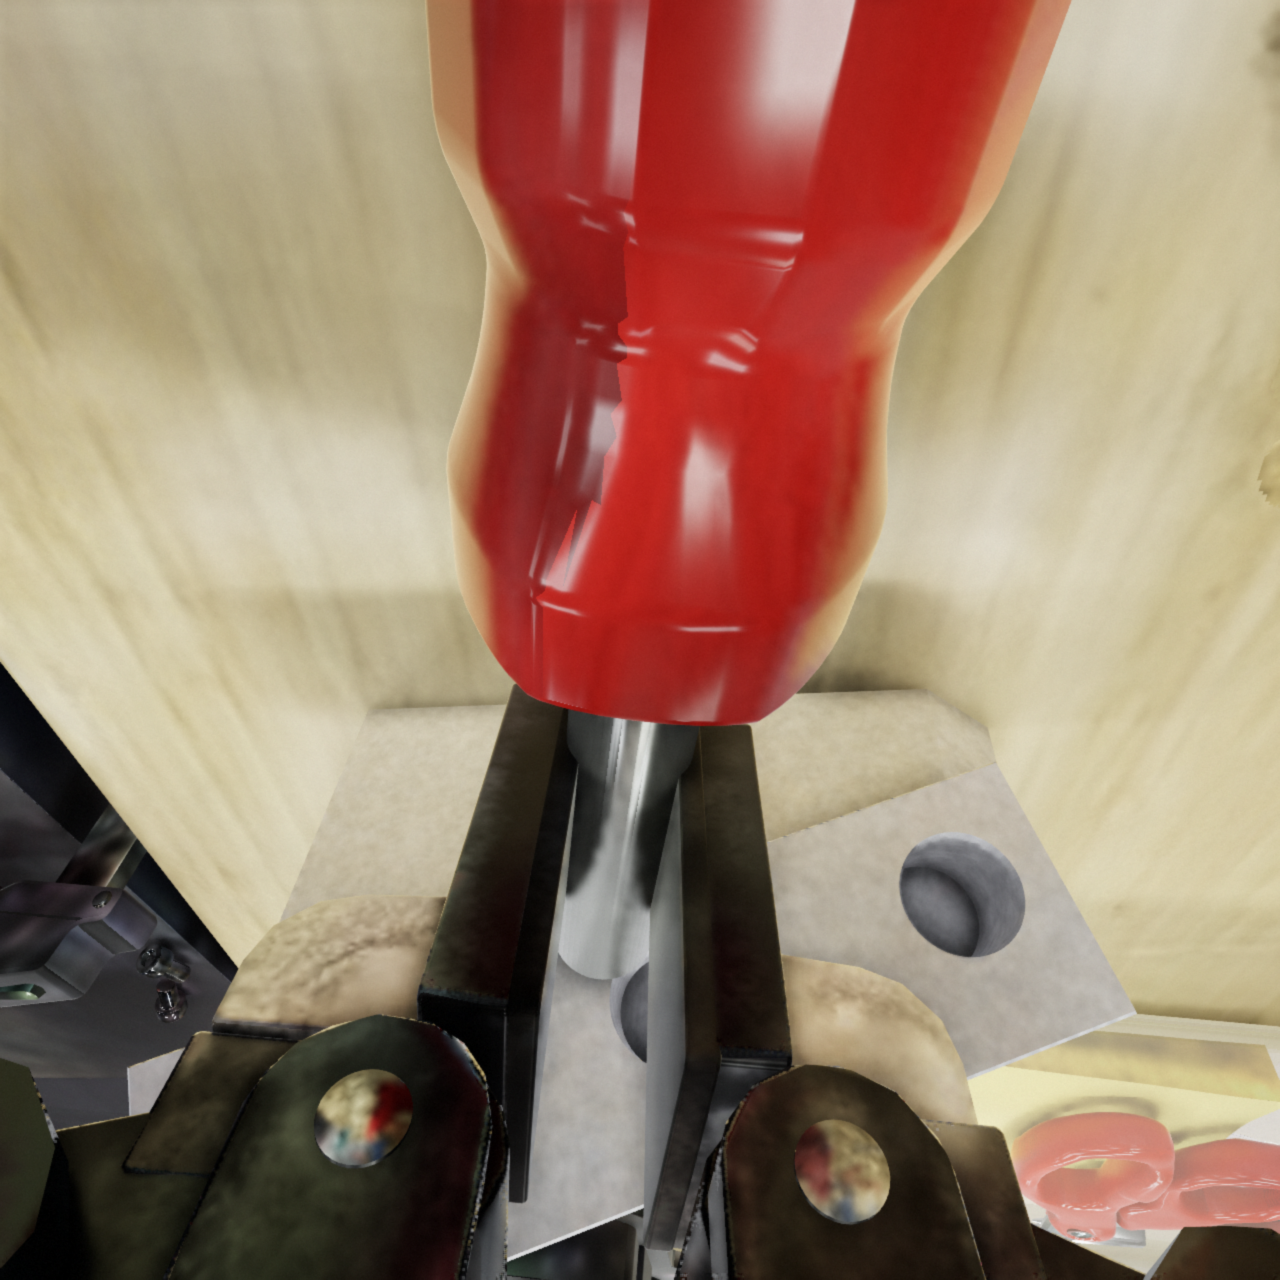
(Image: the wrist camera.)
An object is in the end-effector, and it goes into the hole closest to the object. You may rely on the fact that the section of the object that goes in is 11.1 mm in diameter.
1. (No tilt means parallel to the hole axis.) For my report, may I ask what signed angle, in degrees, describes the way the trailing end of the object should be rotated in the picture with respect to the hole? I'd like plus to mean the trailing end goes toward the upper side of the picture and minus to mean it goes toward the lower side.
-19°

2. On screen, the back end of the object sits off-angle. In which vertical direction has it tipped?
Up

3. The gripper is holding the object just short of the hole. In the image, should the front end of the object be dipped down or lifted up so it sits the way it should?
up

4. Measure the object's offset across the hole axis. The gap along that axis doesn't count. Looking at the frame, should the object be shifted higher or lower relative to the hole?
Lower

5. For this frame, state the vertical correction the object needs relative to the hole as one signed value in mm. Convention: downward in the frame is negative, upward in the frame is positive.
-6.6 mm

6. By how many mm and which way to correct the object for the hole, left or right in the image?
7.8 mm right

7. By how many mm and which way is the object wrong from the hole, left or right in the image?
7.8 mm left

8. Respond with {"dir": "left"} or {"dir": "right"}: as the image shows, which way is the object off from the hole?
{"dir": "left"}

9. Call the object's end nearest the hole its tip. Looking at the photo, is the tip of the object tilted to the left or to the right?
To the left.

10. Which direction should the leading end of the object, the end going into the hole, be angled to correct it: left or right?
right

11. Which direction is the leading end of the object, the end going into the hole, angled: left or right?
left
